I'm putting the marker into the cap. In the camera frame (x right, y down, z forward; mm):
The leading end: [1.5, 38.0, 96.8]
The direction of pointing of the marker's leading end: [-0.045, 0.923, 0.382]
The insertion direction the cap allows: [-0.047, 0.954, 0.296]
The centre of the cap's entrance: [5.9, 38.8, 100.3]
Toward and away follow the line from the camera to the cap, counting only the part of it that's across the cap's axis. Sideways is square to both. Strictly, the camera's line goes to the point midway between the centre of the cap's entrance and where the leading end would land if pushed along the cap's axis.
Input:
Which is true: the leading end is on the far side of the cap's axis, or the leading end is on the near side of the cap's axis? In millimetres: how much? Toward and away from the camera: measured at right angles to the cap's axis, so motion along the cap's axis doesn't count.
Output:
near side, 3 mm
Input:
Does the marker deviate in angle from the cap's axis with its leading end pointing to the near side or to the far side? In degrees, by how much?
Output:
far side, 5°
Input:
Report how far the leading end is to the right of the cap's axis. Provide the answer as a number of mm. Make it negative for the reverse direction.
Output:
-4
